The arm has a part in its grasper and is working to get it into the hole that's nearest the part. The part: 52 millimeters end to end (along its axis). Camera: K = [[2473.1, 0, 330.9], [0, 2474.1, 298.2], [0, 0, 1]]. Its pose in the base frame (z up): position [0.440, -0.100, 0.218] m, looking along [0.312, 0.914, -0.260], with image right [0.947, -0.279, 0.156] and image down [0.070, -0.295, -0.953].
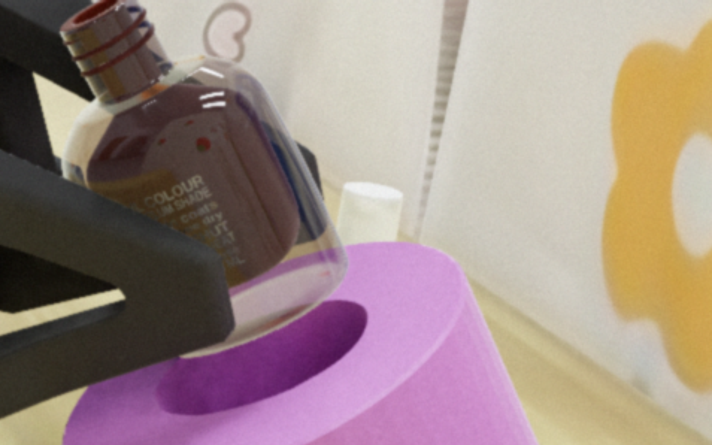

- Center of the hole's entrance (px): (260, 356)
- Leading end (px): (259, 309)
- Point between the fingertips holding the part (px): (275, 245)
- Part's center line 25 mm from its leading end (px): (183, 169)
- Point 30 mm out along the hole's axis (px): (181, 190)
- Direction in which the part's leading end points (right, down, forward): [0.45, 0.83, 0.32]
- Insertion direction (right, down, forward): [0.39, 0.84, 0.39]
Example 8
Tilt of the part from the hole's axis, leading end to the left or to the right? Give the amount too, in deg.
3 degrees right
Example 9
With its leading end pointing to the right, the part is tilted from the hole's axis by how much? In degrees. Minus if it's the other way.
3
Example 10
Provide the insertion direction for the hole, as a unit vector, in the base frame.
[0.55, 0.00, -0.84]
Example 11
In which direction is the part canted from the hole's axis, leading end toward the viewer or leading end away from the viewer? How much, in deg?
4 degrees toward
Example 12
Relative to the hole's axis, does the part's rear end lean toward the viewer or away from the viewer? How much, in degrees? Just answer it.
4 degrees away
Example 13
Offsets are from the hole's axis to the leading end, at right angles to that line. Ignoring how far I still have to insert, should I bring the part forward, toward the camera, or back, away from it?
I should bring it back.
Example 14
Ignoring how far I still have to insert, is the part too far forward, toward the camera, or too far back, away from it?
It's too far forward.
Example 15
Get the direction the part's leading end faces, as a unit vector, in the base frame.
[0.58, -0.08, -0.81]
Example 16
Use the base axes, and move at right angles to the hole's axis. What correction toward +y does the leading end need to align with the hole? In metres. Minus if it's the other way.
0.0032
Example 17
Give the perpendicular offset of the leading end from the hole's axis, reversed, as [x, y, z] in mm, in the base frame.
[-2.3, 3.2, -1.5]
